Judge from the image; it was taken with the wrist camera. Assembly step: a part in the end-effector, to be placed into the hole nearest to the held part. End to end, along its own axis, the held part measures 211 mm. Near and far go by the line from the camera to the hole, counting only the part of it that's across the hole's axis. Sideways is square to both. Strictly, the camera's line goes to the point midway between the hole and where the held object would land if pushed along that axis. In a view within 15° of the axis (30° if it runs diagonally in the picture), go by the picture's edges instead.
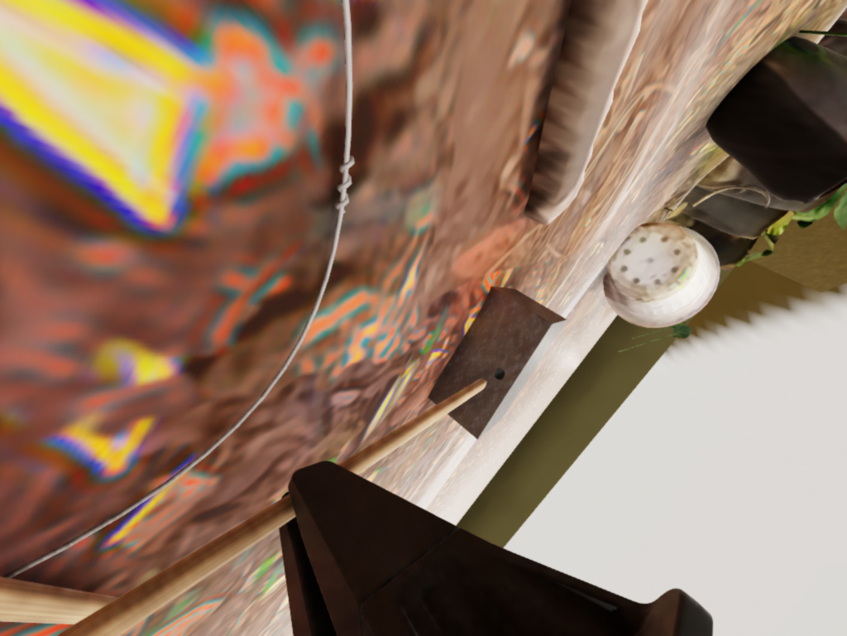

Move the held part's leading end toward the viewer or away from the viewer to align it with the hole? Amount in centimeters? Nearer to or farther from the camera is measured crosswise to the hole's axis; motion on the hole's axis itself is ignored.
toward, 0.63 cm
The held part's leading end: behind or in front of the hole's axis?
behind
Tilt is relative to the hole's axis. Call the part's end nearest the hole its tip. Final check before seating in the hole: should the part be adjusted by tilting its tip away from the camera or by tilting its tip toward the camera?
It should be adjusted by tilting its tip 2° away from the camera.
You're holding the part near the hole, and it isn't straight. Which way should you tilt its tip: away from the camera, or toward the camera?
away
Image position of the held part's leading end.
x=482, y=383
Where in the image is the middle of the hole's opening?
x=499, y=374
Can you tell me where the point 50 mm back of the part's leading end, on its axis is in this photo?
x=433, y=414
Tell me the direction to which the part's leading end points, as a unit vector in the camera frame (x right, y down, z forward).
[0.52, -0.09, 0.85]
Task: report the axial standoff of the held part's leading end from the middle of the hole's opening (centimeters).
0.99 cm
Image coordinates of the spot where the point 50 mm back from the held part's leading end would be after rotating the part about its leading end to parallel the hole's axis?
x=433, y=409
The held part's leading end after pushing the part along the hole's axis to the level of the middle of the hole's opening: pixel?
x=489, y=379
